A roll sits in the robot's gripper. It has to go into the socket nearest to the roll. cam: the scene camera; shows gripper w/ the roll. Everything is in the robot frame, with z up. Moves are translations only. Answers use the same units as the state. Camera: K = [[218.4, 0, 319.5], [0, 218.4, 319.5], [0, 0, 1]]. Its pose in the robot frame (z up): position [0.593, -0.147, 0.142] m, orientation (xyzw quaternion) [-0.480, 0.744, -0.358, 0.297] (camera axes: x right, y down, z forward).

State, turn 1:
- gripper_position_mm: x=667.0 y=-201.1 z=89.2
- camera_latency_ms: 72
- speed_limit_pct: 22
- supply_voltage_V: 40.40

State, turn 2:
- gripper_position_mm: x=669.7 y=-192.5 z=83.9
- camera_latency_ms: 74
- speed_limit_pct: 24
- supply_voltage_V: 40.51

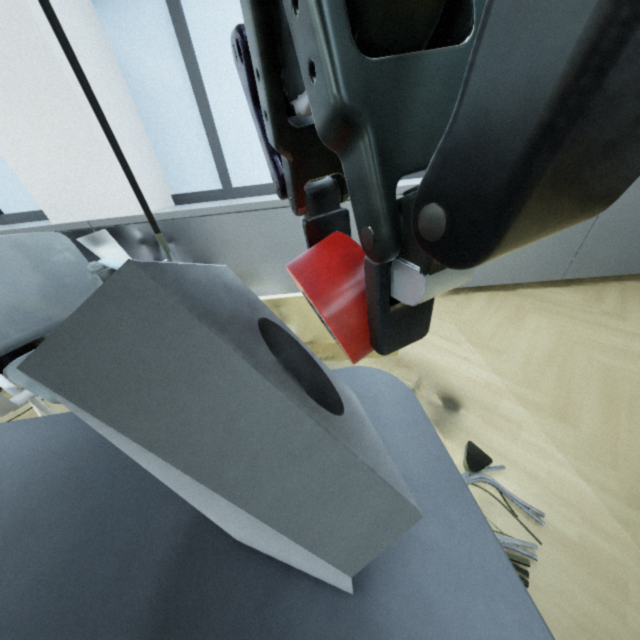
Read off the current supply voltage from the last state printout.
40.51 V
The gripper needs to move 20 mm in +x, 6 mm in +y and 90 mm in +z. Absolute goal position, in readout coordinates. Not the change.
x=689.7 y=-186.5 z=173.9
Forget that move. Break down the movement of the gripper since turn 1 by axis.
x=2.7 y=8.6 z=-5.3
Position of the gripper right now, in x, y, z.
x=669.7 y=-192.5 z=83.9
